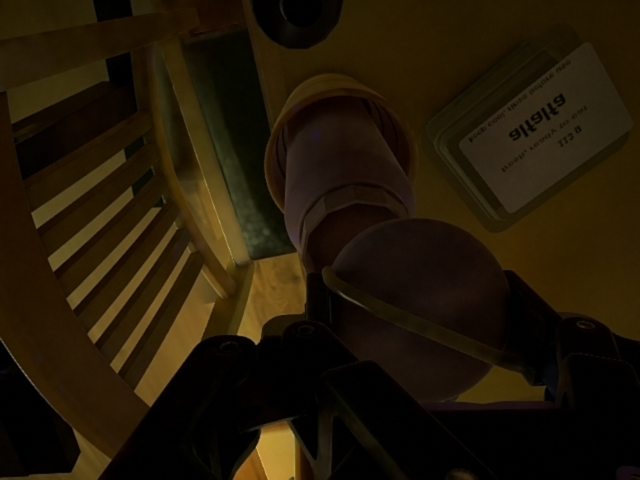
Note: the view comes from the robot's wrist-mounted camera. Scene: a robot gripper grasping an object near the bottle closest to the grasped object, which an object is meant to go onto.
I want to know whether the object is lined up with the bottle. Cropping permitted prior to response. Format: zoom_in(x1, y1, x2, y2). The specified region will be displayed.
zoom_in(210, 90, 600, 480)
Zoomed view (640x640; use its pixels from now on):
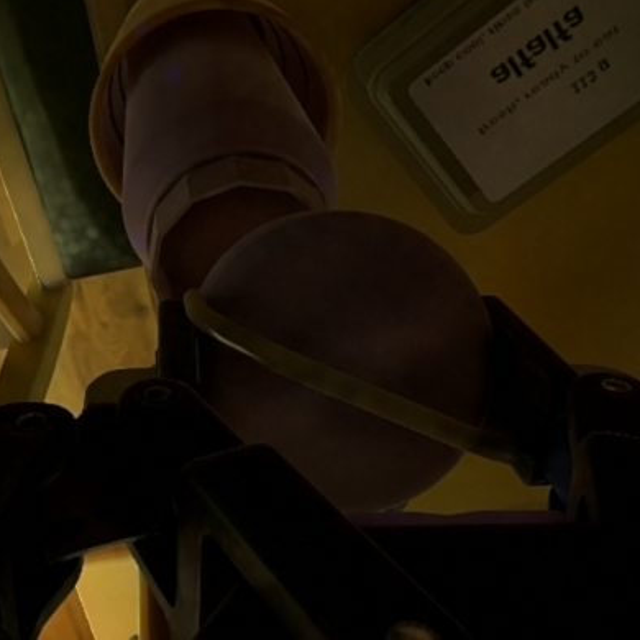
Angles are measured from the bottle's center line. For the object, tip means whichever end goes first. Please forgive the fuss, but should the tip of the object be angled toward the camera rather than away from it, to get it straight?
Yes
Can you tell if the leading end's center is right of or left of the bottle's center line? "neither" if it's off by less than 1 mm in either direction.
right
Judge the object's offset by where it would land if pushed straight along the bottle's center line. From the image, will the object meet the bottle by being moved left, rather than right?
Yes
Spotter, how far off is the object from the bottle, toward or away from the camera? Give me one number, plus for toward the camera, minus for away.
+5 mm
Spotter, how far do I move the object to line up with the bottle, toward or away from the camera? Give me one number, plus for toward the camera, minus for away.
-5 mm
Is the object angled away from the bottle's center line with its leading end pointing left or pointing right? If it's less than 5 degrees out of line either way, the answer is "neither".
left
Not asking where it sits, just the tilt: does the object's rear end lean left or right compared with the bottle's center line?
right
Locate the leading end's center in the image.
(324, 349)
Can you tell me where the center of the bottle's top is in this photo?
(246, 269)
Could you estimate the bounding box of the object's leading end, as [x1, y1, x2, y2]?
[185, 209, 462, 486]
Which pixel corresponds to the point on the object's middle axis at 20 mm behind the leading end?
(347, 370)
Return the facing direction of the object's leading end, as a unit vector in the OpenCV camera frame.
[-0.03, -0.06, 1.00]
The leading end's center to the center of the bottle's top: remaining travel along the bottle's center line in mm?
50 mm
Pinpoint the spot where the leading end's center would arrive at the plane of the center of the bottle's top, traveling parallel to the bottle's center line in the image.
(285, 240)
